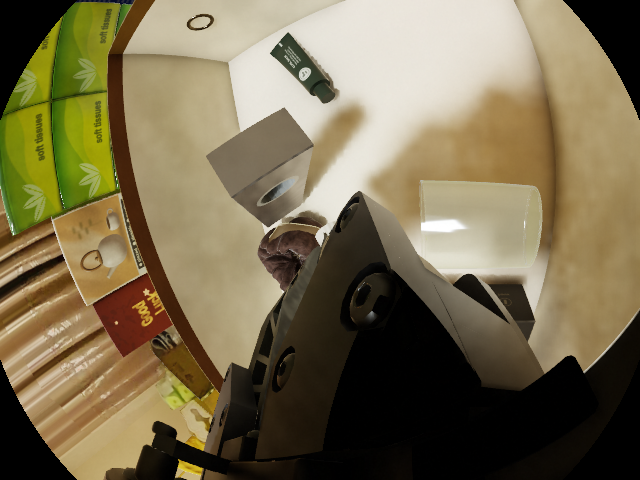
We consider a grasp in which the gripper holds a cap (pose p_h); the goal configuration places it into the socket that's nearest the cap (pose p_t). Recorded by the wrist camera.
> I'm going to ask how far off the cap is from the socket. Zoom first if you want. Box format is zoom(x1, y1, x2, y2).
zoom(210, 110, 370, 270)
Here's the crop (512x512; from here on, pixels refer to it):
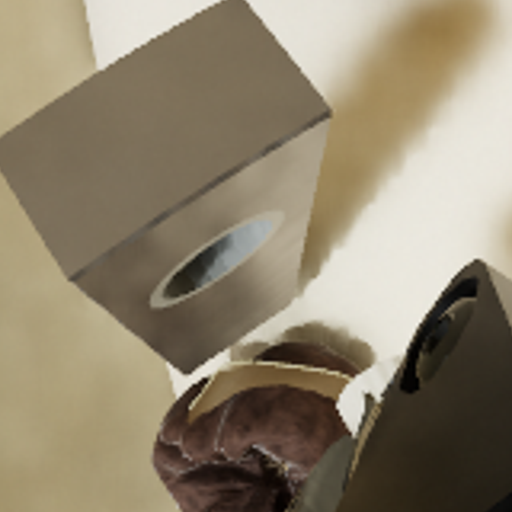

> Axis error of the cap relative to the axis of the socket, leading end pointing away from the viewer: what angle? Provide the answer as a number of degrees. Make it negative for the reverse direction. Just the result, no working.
25

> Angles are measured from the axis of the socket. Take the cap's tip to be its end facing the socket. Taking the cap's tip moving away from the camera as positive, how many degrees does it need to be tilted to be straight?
-25°

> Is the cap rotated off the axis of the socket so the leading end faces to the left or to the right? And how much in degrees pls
7° right

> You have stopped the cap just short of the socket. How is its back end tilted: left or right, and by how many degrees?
Left, 7°
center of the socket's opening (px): (217, 260)
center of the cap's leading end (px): (387, 385)
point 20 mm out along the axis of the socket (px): (298, 377)
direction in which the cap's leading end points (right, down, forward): [-0.41, -0.82, 0.39]
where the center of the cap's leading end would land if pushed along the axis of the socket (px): (274, 224)
